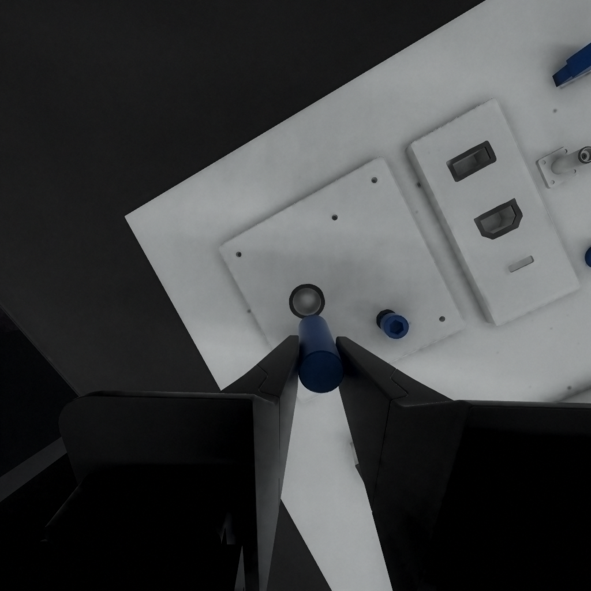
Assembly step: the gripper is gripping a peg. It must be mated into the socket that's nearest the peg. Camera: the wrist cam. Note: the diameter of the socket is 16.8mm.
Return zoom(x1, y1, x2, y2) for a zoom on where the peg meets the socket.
zoom(240, 250, 380, 390)
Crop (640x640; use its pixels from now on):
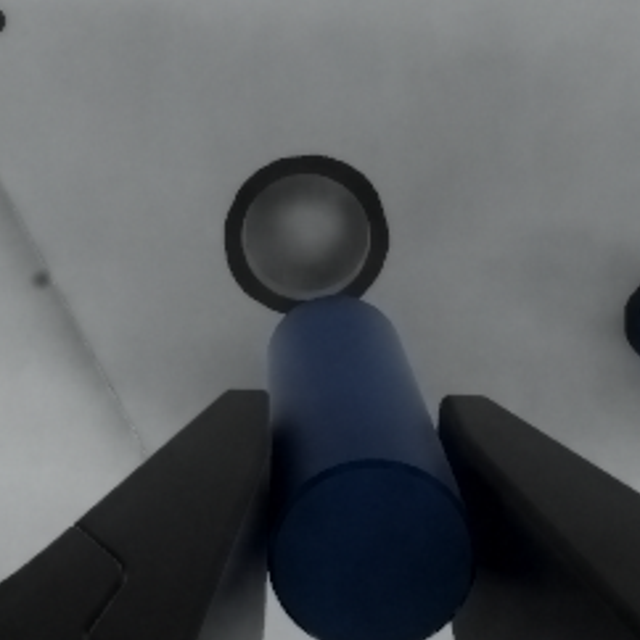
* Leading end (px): [334, 360]
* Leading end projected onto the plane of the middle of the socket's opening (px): [334, 328]
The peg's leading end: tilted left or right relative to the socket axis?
Left
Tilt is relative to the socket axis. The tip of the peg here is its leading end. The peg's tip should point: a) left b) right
b
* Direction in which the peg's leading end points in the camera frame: [0.01, -0.18, 0.98]
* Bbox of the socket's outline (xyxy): [241, 173, 370, 300]
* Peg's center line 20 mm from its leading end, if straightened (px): [335, 404]
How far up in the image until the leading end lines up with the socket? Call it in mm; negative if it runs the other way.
12.3
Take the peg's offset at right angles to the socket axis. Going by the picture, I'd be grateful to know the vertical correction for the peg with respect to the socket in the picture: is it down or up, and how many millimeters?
Up, 12.3 mm
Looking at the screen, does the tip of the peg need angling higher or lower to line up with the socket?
Lower
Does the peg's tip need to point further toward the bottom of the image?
Yes
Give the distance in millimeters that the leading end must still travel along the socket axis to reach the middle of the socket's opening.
Can't tell exactly from nearly end-on: probably 5 to 22 mm. A side view would settle it.
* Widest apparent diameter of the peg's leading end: 137 px
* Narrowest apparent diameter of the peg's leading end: 130 px
